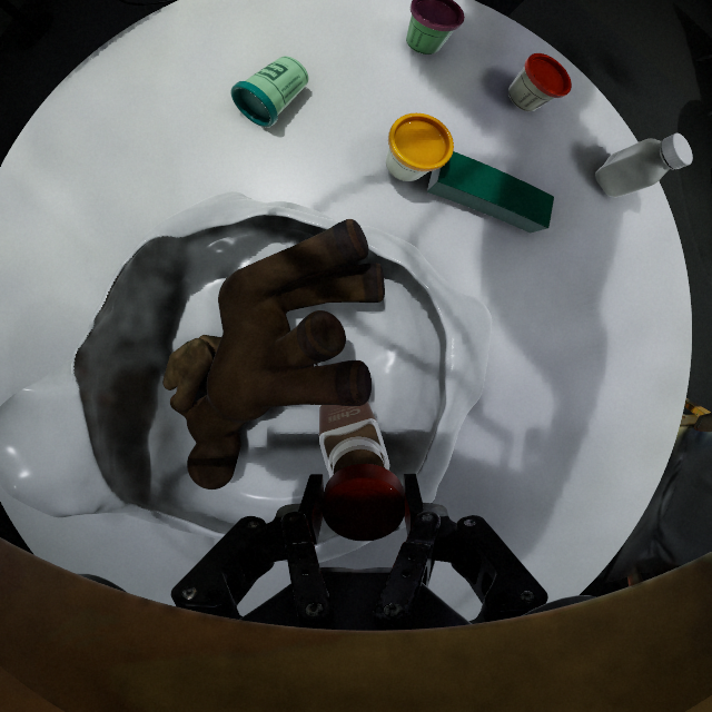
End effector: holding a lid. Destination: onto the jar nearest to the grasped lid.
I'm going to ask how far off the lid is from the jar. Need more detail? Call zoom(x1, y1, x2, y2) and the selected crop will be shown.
zoom(290, 390, 450, 550)
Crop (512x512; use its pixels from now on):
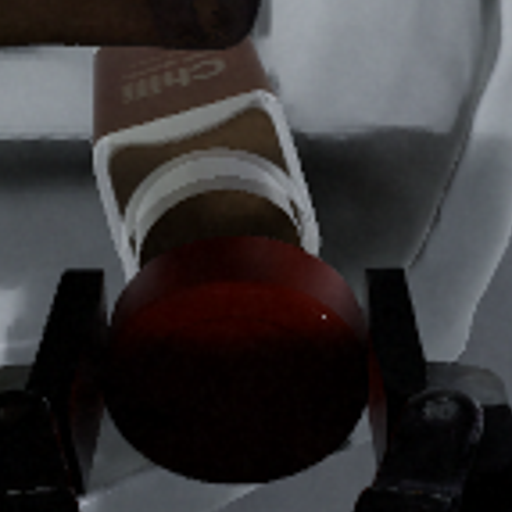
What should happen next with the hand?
Swing the lid's tail end 8 degrees to the right and 3 degrees nearer to the camera, pivoting on its leading end. Then guide it straight on.
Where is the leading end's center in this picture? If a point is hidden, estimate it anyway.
[237, 340]
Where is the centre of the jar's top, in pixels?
[222, 264]
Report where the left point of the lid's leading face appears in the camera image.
[112, 354]
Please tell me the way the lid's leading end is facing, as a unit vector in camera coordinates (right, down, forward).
[0.05, -0.24, 0.97]
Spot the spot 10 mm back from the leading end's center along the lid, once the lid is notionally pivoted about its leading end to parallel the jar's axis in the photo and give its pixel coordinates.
[243, 371]
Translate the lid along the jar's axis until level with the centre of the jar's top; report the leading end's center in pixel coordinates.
[220, 263]
